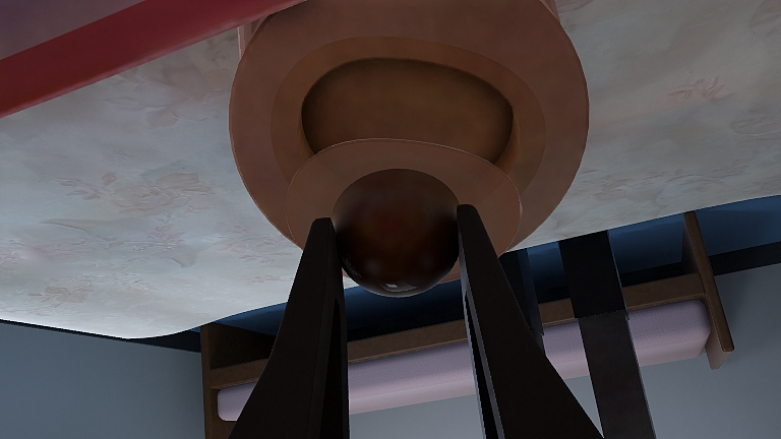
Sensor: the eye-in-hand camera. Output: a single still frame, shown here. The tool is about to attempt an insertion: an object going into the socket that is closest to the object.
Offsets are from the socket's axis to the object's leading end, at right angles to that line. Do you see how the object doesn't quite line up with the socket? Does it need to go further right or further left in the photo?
It needs to go further right.
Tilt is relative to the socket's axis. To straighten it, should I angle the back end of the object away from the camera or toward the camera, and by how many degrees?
Toward the camera, 6 degrees
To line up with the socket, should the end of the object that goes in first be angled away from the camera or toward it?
away
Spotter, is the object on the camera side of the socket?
No
